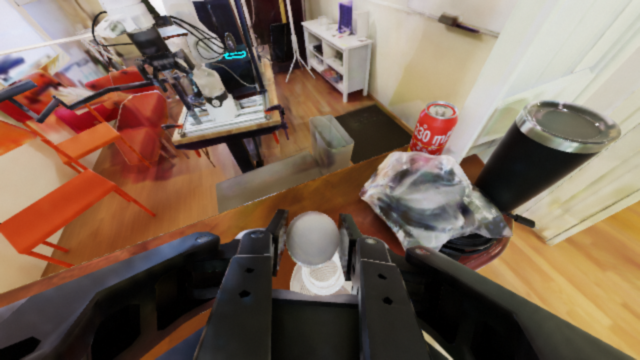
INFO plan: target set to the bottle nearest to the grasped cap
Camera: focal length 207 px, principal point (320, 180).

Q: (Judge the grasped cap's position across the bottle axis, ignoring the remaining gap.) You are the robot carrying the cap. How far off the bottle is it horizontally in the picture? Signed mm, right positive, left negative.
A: -2.9 mm

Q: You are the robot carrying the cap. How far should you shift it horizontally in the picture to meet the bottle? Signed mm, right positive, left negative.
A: +2.9 mm

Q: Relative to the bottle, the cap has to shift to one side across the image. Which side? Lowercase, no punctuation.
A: right

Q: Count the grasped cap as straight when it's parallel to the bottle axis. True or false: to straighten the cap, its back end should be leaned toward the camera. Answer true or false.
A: false

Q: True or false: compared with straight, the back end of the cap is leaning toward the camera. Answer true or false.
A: true

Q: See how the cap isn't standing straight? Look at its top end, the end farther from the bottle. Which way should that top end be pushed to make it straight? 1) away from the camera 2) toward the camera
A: 1

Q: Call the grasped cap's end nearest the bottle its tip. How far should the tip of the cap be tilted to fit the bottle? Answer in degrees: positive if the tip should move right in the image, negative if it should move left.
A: +4°

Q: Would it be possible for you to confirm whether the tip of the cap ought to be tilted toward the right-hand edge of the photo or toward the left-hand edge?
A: It ought to be tilted toward the right-hand edge.

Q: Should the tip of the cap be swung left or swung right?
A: It should be swung right.

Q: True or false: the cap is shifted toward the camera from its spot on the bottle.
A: False
